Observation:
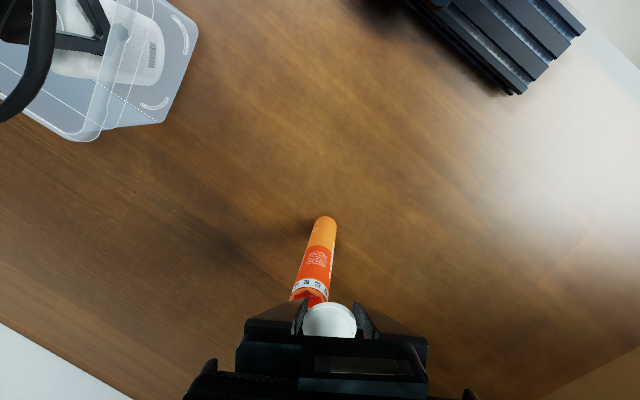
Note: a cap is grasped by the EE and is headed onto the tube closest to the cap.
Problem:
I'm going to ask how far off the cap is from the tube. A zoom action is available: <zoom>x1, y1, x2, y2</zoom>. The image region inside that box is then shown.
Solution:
<zoom>260, 240, 400, 380</zoom>
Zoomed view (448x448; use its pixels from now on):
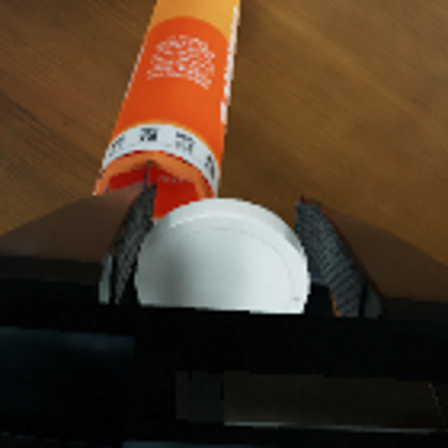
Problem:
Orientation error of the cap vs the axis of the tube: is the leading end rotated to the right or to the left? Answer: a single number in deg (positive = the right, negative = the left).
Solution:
-4
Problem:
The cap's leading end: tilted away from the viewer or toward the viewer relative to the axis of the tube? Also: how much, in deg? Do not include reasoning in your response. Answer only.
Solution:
Away, 3°
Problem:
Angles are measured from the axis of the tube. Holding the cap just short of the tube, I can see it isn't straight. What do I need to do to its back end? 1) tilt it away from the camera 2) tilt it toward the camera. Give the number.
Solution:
1
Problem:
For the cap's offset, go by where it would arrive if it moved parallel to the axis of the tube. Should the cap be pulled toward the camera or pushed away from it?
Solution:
pushed
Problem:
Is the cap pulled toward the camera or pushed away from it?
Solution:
pulled
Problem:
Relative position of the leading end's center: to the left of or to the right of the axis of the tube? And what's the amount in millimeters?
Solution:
Right, 16 mm
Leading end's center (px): (221, 267)
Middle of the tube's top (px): (152, 212)
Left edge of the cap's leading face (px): (138, 255)
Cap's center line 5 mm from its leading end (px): (221, 287)
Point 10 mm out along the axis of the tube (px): (144, 246)
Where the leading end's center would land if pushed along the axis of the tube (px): (227, 213)
